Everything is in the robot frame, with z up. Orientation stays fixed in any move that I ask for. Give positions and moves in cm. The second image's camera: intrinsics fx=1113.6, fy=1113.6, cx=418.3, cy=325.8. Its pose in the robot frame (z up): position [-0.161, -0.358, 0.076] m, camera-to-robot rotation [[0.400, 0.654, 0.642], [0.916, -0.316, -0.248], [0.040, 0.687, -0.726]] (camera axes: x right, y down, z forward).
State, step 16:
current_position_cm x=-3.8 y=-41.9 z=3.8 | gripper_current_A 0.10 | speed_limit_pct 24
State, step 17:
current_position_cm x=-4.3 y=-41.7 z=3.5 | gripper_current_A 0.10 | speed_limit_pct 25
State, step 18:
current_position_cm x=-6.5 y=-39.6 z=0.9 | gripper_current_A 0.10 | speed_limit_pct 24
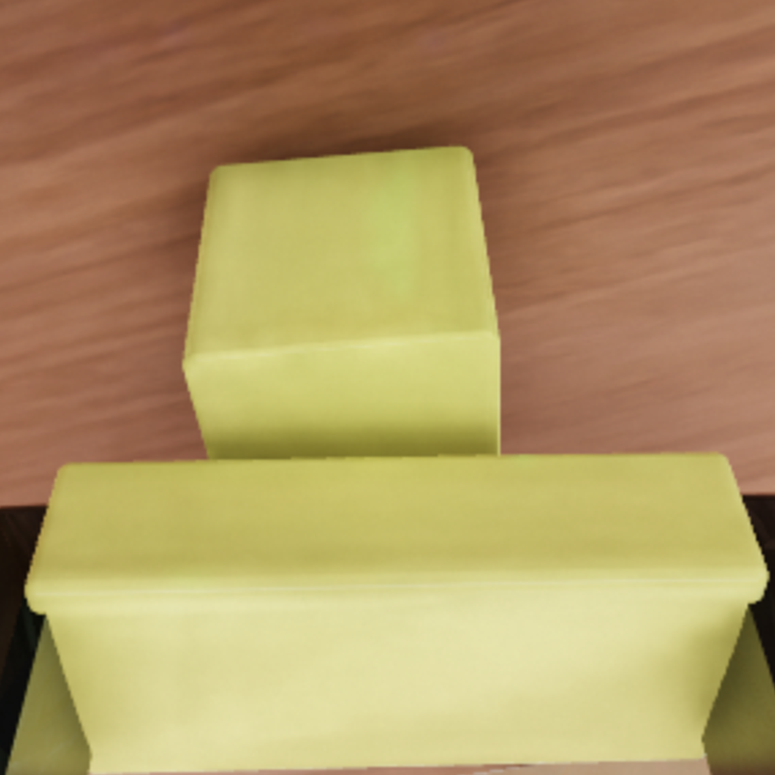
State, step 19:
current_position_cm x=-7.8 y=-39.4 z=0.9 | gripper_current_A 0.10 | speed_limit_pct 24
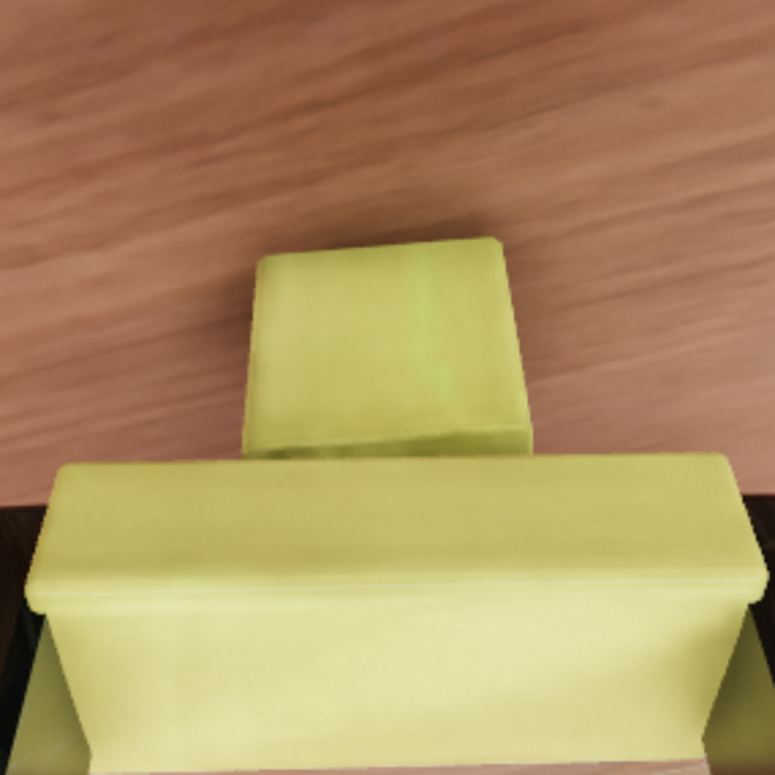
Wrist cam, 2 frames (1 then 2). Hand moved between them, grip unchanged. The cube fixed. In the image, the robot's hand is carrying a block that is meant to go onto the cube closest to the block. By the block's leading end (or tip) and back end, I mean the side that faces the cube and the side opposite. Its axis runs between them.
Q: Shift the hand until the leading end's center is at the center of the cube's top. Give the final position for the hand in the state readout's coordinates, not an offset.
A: x=-7.3 y=-39.6 z=0.2
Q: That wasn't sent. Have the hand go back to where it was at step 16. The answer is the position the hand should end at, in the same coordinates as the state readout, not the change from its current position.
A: x=-3.8 y=-41.9 z=3.8
